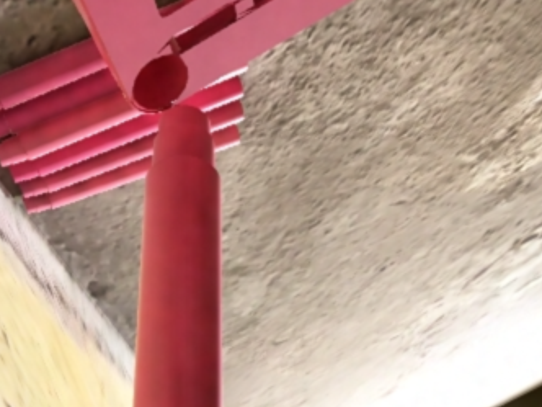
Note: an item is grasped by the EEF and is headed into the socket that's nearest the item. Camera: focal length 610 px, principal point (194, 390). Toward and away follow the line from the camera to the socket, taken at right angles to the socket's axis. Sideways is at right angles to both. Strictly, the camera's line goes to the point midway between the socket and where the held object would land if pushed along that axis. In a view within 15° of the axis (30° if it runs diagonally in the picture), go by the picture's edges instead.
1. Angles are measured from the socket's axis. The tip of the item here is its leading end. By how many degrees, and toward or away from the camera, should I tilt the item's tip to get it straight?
10.9 degrees, toward the camera.
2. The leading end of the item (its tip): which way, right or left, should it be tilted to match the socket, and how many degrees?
Left, 23.3°
